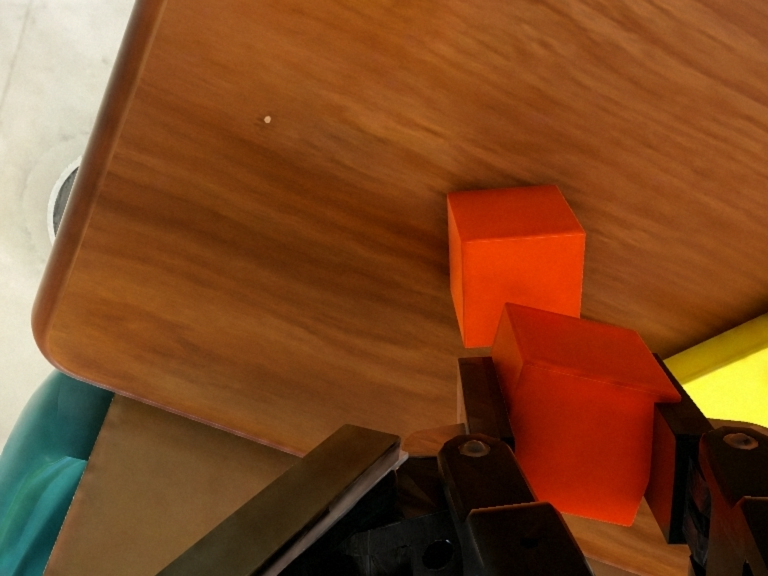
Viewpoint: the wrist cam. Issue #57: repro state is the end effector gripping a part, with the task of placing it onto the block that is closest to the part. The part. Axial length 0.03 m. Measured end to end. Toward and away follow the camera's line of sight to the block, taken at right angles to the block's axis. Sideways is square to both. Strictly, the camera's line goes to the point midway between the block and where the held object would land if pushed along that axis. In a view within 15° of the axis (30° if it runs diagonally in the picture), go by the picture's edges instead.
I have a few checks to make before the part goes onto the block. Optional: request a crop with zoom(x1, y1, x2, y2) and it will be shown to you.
zoom(340, 210, 700, 570)
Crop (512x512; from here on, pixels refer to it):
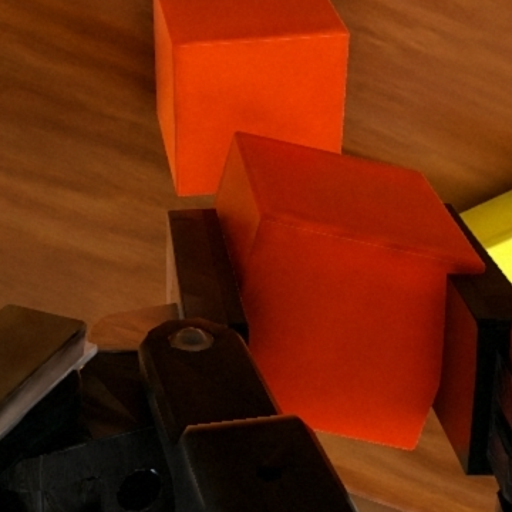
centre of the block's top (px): (260, 117)
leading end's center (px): (301, 234)
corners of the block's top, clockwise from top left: (172, 44), (350, 30), (341, 185), (175, 198)
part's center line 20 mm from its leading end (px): (326, 299)
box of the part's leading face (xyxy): [184, 128, 423, 333]
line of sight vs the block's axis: 32°
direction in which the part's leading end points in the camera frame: [0.03, -0.34, 0.94]
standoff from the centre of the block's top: 23 mm
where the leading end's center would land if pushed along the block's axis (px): (271, 157)
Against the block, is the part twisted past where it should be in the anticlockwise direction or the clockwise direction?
clockwise
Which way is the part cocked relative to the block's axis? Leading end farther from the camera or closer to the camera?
farther
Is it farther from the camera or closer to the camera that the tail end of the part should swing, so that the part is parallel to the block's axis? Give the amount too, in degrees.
10° farther
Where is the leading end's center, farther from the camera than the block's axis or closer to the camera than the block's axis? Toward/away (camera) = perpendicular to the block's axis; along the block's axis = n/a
farther
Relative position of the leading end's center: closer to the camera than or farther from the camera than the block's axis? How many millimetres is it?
8 mm farther
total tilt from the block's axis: 10°
